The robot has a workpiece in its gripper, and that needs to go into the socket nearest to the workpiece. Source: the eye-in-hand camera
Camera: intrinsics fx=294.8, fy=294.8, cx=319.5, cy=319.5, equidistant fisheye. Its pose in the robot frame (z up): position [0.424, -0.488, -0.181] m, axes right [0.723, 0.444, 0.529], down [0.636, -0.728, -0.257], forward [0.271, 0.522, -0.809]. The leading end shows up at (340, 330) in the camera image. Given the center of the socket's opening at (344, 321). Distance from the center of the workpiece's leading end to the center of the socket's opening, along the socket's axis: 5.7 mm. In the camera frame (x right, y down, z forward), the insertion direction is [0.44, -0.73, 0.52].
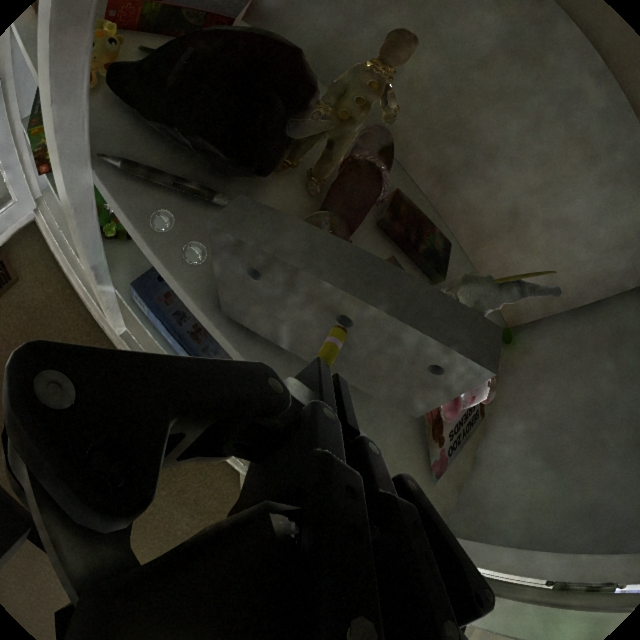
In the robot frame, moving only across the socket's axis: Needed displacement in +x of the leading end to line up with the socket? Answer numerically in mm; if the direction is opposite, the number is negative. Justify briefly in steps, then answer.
Move right ≈ -0.3 mm, along [0.92, 0.00, 0.40]
Move away from the camera ≈ 0.0 mm, along [0.40, 0.00, -0.92]
x: -0.3 × 0.92 + 0.0 × 0.4 = -0.3 mm
Answer: -0.3

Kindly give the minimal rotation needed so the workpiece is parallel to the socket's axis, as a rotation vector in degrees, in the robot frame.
[6, 0, 1]

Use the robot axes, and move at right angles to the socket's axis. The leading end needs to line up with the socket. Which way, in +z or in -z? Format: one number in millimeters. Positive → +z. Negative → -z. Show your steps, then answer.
Move right ≈ -0.3 mm, along [0.92, 0.00, 0.40]
Move away from the camera ≈ 0.0 mm, along [0.40, 0.00, -0.92]
z: -0.3 × 0.4 + 0.0 × -0.92 = -0.1 mm
Answer: -0.1

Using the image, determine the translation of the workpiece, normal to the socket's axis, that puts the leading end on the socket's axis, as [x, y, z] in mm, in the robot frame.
[-0.3, 0.0, -0.1]

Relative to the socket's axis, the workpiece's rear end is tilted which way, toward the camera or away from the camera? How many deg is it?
Toward, 6°

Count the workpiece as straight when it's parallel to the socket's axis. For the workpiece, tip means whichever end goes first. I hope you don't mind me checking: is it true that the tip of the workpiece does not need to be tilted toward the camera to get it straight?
No

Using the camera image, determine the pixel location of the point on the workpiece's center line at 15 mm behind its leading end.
(328, 353)

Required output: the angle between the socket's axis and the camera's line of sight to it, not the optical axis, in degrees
56°

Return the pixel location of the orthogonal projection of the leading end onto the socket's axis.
(339, 329)

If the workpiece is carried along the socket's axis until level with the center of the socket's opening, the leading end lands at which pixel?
(345, 321)
